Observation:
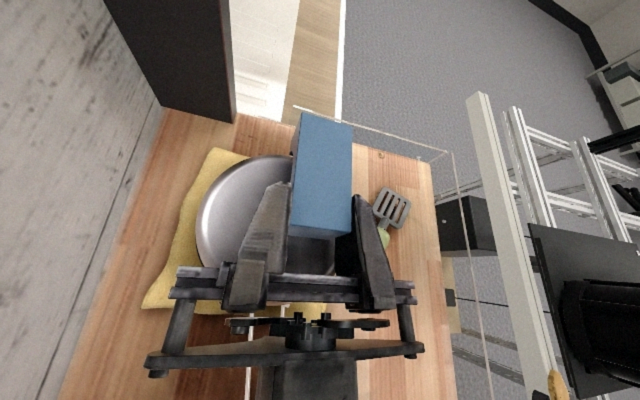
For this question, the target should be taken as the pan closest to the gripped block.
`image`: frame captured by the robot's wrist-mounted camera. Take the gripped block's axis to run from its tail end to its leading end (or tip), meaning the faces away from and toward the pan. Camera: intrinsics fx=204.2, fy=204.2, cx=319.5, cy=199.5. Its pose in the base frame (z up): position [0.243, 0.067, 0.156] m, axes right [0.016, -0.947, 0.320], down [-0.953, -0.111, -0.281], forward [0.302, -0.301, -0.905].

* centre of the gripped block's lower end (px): (308, 188)
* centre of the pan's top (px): (282, 221)
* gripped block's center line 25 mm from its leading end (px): (322, 172)
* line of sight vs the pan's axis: 14 degrees
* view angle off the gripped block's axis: 26 degrees
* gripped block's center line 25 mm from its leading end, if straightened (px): (321, 172)
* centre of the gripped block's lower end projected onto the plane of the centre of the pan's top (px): (308, 189)

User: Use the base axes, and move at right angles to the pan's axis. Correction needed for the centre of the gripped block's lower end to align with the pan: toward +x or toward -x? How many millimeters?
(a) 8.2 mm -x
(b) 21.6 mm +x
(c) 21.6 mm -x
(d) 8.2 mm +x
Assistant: c

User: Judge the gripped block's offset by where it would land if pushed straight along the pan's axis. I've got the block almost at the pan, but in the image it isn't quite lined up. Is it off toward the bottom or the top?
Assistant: top

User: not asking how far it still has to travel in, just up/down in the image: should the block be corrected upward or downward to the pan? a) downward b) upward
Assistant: a

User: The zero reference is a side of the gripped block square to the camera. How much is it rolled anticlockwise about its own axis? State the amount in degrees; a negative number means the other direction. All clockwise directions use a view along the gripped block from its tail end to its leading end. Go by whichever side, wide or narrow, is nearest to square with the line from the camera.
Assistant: 31

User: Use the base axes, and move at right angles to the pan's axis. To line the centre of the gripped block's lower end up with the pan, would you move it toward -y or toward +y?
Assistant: +y

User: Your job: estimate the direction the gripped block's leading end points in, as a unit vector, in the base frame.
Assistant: [-0.01, 0.01, -1.00]

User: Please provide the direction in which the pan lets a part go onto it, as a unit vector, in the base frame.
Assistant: [0.00, 0.00, -1.00]

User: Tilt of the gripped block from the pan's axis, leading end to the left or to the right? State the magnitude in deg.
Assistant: left, 1 degree

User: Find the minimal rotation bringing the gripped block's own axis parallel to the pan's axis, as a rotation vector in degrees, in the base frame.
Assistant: [0, -1, 0]
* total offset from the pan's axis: 26.1 mm
